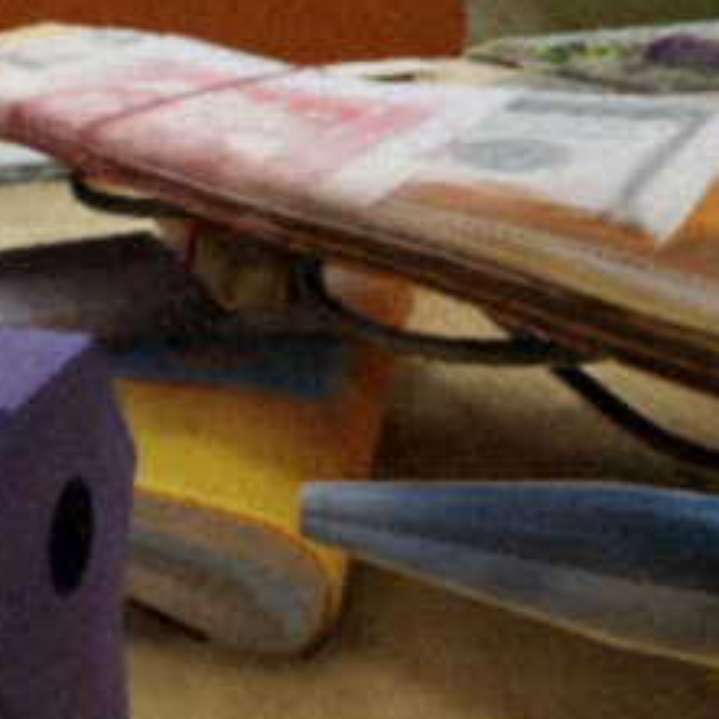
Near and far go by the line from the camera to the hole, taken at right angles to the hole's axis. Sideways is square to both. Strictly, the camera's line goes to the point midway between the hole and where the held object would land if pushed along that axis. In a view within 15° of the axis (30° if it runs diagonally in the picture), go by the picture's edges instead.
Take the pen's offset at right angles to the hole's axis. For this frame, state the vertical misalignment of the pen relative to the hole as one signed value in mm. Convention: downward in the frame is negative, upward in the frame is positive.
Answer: +4.7 mm
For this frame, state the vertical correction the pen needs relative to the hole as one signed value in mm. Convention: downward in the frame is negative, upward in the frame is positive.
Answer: -4.7 mm
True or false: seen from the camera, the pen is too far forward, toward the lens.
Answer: False
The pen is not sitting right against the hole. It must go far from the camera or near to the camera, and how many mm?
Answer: Near to the camera, by 1.1 mm.
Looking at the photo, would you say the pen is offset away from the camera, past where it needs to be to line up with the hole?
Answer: Yes
